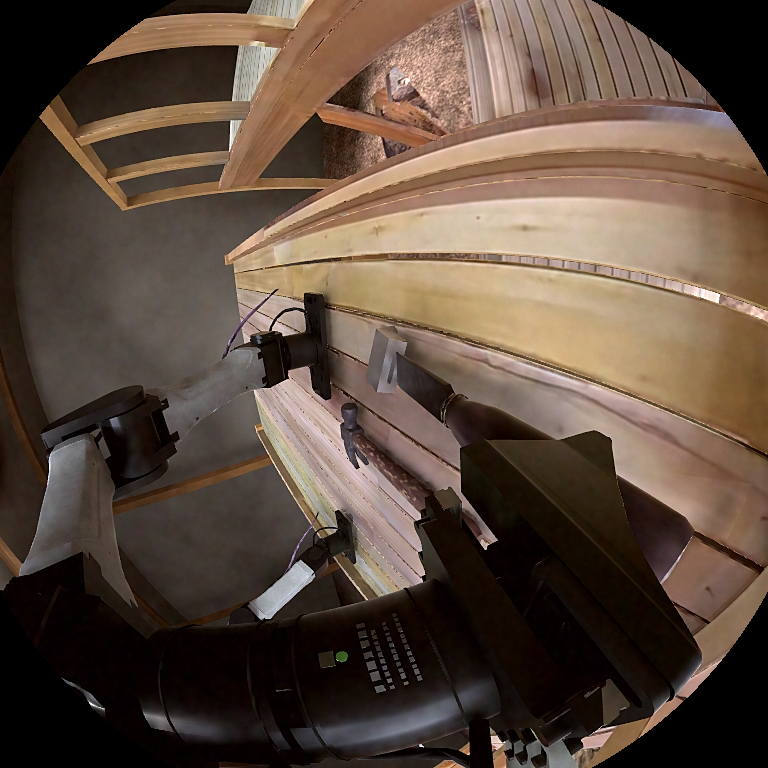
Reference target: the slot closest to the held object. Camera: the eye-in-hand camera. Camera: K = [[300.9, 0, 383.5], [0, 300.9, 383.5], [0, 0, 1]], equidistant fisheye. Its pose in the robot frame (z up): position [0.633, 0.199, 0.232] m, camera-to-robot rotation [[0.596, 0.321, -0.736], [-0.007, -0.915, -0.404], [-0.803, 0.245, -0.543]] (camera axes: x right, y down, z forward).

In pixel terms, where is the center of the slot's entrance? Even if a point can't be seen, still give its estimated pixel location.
[392, 368]
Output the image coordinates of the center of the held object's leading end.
[397, 368]
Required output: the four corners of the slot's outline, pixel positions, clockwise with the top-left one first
[394, 351], [398, 351], [390, 384], [386, 384]
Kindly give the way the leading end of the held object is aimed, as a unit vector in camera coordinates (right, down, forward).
[-0.33, -0.31, 0.89]
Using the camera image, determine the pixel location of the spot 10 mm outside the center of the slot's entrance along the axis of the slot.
[395, 371]
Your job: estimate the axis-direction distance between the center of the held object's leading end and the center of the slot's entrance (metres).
0.003 m
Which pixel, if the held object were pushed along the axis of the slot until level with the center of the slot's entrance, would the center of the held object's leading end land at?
[396, 367]
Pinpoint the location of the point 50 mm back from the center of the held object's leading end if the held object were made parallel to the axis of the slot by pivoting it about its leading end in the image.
[414, 386]
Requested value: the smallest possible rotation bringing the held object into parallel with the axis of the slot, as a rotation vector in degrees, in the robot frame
[1, -2, -4]
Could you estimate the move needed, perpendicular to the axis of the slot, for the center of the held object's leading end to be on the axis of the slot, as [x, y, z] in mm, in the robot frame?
[-1.4, -0.2, 4.1]
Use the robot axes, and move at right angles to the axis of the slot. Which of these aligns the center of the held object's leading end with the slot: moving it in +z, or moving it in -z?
+z
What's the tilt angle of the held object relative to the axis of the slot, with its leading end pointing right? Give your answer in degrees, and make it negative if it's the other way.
-2
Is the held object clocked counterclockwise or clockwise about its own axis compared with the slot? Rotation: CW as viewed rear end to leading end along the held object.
counterclockwise
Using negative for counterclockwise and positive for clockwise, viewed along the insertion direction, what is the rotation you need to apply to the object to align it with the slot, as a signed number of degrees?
+15°
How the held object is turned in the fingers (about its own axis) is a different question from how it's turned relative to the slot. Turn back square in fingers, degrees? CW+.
-7°
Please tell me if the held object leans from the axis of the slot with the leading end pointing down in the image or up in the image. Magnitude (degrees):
down, 4 deg
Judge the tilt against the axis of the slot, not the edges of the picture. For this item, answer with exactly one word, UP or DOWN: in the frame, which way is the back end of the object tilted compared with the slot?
UP
